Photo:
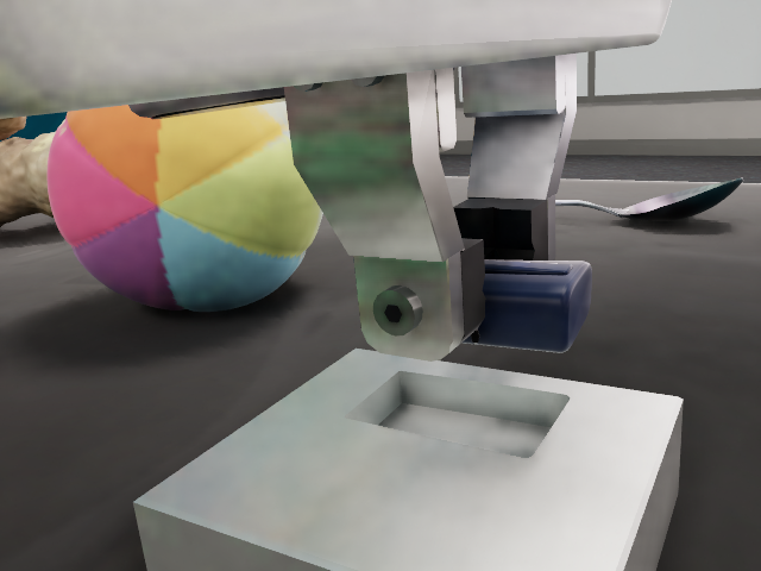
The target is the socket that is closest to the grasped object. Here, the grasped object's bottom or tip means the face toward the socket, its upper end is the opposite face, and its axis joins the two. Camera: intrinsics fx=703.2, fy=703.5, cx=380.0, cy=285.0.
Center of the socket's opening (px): (457, 407)
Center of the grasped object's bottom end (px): (482, 328)
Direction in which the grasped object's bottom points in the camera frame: [0.07, 0.95, 0.29]
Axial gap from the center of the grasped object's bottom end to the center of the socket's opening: 16.1 mm
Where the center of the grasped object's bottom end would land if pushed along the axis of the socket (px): (485, 401)
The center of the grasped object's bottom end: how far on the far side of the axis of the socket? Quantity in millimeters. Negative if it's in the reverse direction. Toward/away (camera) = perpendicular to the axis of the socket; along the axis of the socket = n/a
2.4
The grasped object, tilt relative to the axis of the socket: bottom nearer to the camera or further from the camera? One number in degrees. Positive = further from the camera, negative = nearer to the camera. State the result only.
0
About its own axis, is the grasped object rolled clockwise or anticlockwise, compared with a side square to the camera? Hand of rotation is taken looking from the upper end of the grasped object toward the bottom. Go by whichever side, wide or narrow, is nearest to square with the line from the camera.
Clockwise
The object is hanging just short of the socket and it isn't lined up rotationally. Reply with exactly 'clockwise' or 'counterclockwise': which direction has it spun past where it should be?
counterclockwise
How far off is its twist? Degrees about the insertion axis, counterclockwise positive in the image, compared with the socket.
+4
